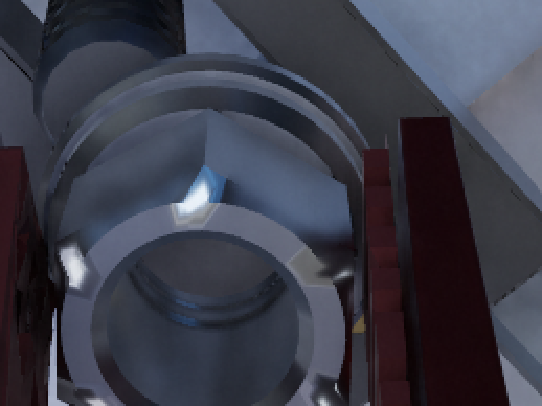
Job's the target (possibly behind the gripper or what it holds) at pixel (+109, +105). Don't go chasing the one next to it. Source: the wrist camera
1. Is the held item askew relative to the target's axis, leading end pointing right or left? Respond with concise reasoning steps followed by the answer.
Leading end at x=210, y=220
20 mm back along its center line: x=203, y=308
If it were straight, that would be at x=219, y=314
The difference has a component of 15.6 px left
At about 12.38 px/mm, that's 15.6 / 12.38 = 1.3 mm
Its tail end leans asin(1.3 / 20) = 4° that way, so its leading end points right
Answer: Right

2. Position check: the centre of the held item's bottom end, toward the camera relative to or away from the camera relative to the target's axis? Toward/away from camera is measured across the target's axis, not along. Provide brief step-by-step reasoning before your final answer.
Leading end at x=210, y=220, target at x=109, y=105
Gap along the axis ≈ 2.8 mm
Pushed straight on, it lands at x=209, y=208
Its miss has a component of 104.8 px away from the camera
Scale that way ≈ 10.12 px/mm
Offset = 104.8 / 10.12 = 10.4 mm
Answer: Away

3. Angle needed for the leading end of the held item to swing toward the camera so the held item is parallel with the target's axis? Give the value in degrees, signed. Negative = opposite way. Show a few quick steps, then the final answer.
If it were straight, the held item would be seen about 23° from end-on
It's seen about 21° from end-on
Its tail end leans 23 - 21 = 2° toward the camera, so its leading end points away from the camera
Answer: +2

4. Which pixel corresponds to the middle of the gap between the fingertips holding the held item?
x=203, y=219

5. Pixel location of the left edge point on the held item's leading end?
x=38, y=218

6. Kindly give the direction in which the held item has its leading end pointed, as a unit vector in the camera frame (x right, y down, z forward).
[0.12, -0.26, 0.96]

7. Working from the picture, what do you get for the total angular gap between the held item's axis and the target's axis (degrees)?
4°
